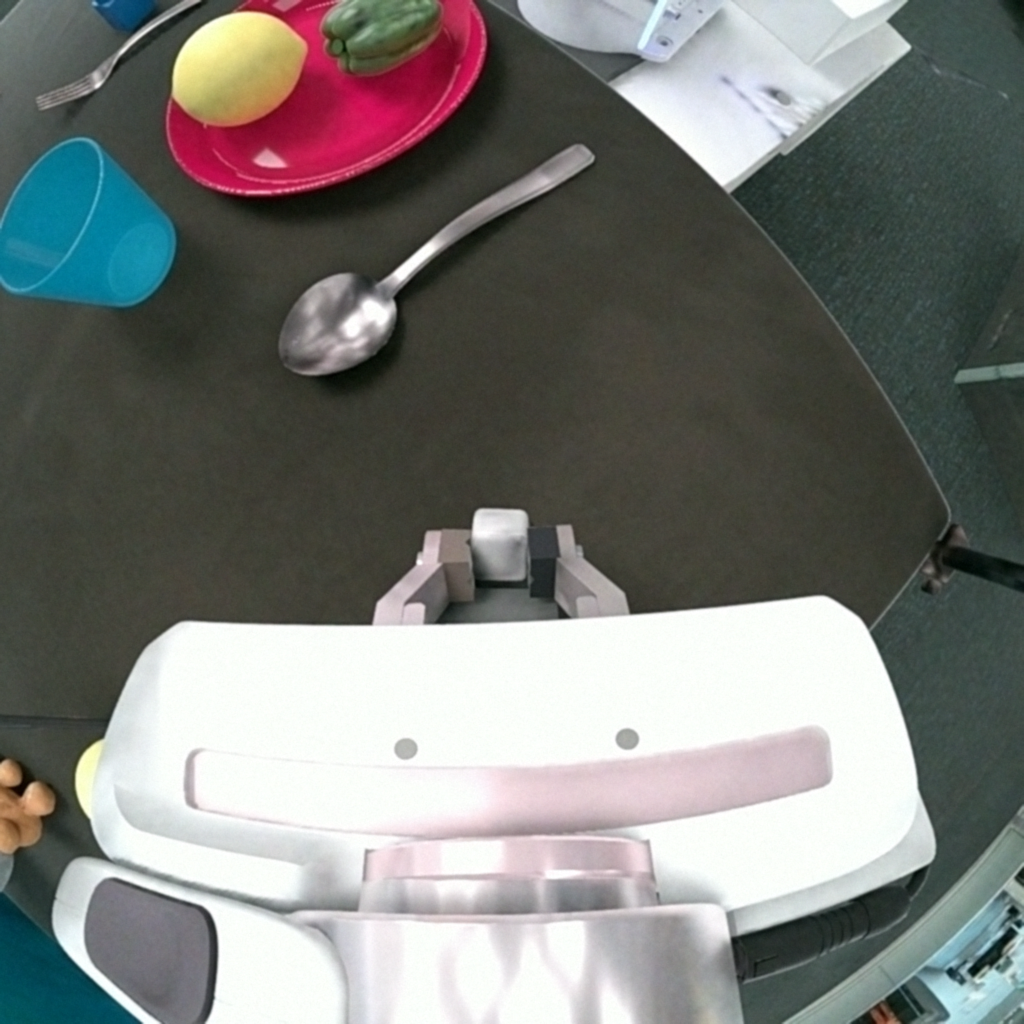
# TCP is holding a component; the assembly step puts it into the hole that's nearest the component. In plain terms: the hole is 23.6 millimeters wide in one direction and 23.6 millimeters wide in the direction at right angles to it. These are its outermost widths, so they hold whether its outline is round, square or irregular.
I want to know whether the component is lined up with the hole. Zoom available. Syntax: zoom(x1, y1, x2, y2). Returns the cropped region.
zoom(430, 460, 590, 620)
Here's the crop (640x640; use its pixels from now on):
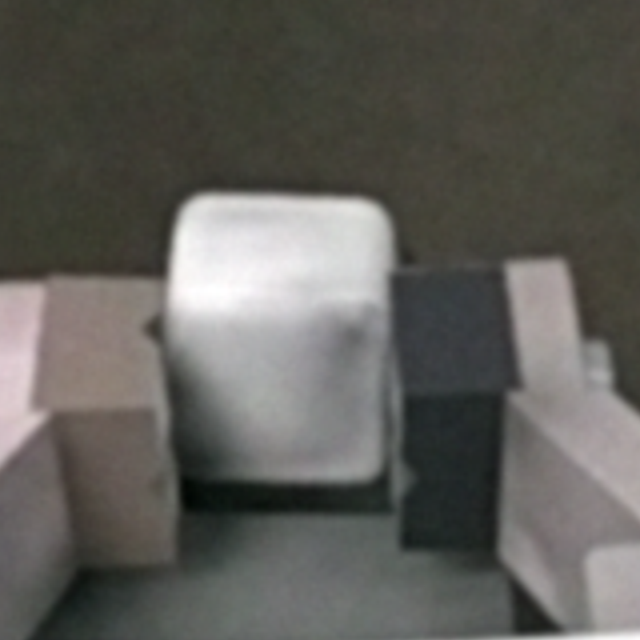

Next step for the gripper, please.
Tilt the component's tail end 10 degrees closer to the camera, pivoting on its leading end. Move the component 4.4 mm farther from the camera. Then slide it straight in.

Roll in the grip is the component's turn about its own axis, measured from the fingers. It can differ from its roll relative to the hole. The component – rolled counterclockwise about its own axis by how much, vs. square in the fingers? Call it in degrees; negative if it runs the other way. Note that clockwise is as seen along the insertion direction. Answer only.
-1

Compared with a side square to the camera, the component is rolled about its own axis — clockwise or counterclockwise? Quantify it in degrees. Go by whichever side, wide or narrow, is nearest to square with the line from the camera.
0 degrees

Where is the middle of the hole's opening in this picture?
(297, 418)

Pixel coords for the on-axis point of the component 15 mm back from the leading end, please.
(282, 279)

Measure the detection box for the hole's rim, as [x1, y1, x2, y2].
[162, 328, 437, 516]

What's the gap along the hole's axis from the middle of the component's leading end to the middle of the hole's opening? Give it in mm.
3.2 mm

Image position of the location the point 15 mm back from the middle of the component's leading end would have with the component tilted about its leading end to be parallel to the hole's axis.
(283, 298)

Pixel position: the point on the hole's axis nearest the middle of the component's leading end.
(299, 393)

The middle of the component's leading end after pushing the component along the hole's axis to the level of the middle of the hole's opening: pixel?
(276, 452)
